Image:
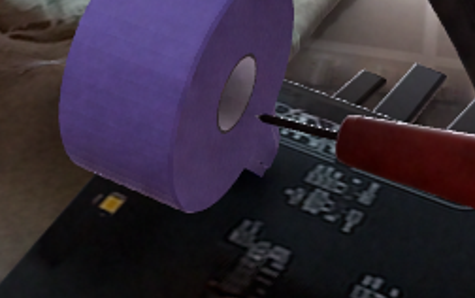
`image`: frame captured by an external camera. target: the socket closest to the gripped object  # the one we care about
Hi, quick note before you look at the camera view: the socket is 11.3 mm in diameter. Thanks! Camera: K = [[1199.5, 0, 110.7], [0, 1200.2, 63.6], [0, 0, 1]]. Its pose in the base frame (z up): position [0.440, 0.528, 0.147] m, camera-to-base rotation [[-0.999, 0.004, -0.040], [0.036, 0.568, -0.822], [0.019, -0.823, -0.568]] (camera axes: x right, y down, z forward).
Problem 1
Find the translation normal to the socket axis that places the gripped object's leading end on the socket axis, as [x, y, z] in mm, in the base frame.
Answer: [1.6, 2.3, 5.0]

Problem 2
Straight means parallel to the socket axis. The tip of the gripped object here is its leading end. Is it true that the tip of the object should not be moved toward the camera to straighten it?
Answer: Yes

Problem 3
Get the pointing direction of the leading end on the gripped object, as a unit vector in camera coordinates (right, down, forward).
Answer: [-0.90, -0.22, 0.37]

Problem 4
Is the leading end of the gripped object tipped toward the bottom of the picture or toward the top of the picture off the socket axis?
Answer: down

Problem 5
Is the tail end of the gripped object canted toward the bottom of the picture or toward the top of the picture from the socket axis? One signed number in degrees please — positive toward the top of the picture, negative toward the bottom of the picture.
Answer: 6

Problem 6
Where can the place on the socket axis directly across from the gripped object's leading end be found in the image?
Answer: [249, 98]

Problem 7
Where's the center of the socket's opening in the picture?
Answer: [237, 93]

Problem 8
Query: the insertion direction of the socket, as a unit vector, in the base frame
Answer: [0.82, -0.57, 0.00]

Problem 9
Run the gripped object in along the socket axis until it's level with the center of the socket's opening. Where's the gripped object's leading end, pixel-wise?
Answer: [243, 111]

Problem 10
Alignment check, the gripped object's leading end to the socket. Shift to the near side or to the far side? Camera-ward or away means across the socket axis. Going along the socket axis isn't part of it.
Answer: near side

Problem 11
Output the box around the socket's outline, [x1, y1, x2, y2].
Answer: [218, 56, 255, 130]

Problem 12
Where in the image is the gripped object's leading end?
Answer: [255, 115]

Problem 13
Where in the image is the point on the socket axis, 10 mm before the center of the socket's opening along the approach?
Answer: [299, 117]

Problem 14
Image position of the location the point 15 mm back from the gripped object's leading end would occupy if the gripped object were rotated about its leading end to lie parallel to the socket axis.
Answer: [348, 151]

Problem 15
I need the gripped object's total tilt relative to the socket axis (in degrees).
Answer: 8
